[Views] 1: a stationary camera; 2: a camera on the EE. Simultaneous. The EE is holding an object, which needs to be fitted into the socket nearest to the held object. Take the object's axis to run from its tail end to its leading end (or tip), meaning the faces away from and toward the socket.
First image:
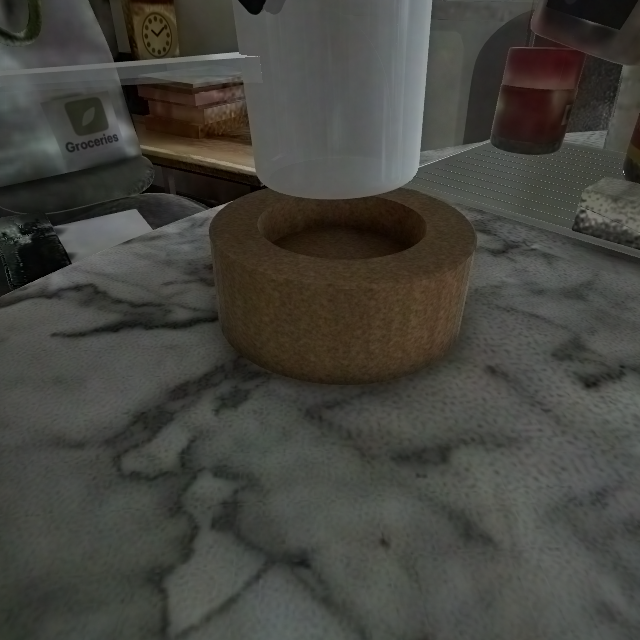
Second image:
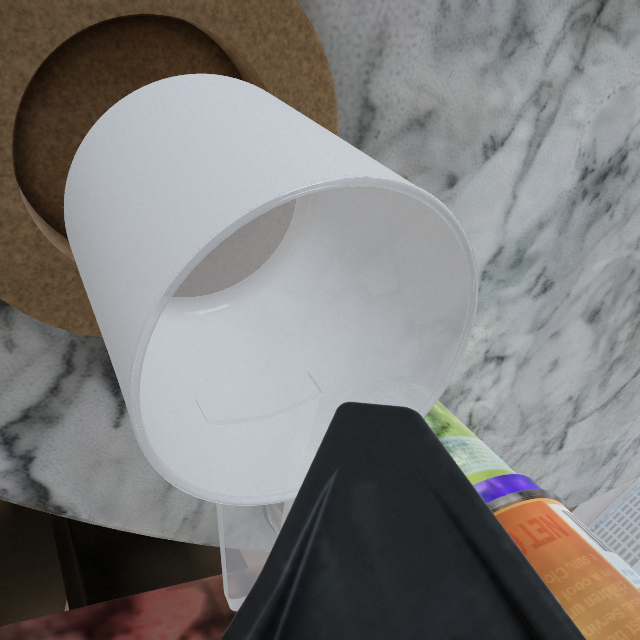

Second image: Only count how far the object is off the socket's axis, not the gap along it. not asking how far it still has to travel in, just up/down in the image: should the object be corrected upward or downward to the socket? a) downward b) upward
b
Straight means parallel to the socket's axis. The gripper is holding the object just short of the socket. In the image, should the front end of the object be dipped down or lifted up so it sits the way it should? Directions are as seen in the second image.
down
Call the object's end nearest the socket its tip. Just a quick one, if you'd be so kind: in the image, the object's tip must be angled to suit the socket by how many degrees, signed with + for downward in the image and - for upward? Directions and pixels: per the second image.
+2°
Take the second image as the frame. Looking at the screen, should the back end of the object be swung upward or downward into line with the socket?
upward
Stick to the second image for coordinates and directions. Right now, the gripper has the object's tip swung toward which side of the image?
Right
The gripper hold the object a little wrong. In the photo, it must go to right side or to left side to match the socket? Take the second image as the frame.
Left side
